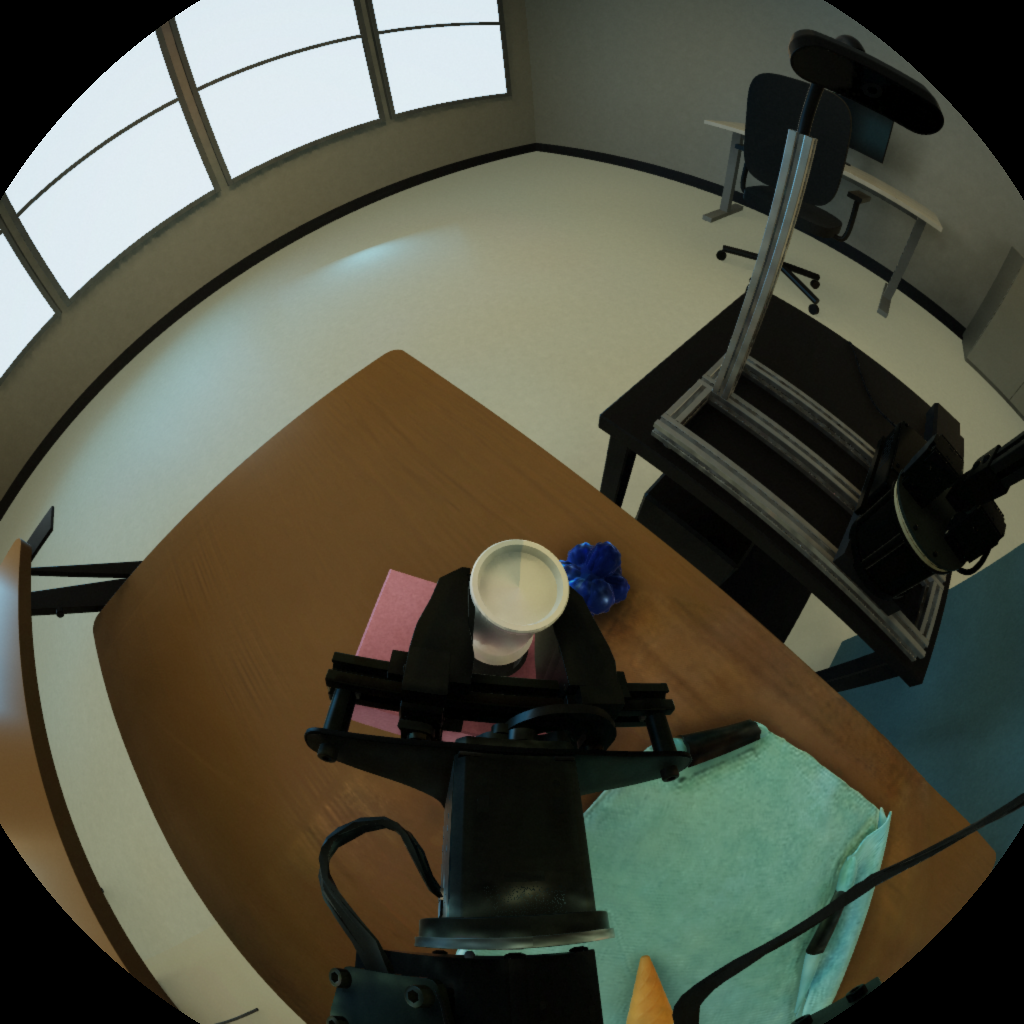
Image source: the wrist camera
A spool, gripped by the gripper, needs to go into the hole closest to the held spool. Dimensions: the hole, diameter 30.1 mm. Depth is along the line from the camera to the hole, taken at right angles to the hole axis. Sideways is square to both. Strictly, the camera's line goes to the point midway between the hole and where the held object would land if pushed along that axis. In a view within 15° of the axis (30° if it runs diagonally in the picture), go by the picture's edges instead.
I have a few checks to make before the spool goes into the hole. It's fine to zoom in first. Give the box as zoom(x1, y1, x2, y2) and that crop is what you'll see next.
zoom(330, 490, 590, 750)
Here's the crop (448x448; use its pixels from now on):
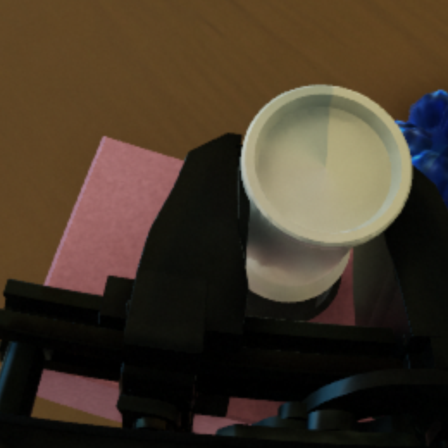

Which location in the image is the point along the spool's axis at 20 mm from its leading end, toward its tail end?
(300, 214)

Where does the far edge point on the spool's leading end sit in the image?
(313, 187)

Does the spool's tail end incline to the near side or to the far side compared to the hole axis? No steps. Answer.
Near side

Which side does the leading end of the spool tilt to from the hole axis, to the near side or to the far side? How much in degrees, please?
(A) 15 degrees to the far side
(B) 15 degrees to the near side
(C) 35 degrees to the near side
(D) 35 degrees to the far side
A

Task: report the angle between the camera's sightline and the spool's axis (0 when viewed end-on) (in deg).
17

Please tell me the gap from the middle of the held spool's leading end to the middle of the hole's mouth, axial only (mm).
10.2

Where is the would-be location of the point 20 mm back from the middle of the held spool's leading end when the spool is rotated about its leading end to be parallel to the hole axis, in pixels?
(310, 193)

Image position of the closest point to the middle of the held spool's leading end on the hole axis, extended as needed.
(284, 241)

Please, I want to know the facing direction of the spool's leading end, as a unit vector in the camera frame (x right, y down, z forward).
[-0.18, 0.52, 0.84]

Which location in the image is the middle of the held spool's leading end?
(286, 240)

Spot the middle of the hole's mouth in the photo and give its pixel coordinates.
(274, 261)

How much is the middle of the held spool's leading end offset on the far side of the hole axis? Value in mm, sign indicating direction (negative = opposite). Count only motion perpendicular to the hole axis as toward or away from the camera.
0.5

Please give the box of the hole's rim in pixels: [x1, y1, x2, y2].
[212, 208, 334, 318]

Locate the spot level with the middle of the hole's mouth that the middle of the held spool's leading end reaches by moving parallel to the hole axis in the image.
(276, 260)

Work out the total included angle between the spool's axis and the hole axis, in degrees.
15
